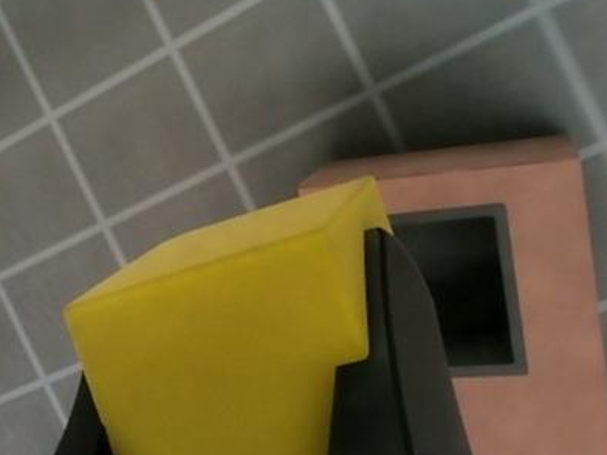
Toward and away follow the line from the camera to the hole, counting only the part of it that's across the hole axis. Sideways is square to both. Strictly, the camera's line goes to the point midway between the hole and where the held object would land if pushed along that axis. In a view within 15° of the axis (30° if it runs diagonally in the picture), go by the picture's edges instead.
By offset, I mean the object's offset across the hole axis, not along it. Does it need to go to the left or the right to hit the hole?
right

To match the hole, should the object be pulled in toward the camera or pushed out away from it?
Pushed out

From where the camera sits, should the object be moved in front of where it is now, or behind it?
behind

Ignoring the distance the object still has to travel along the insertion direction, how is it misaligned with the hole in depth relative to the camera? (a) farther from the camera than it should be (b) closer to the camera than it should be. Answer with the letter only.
b

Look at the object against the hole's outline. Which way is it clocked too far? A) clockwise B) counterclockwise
B

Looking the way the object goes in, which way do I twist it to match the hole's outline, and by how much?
Clockwise, 11°
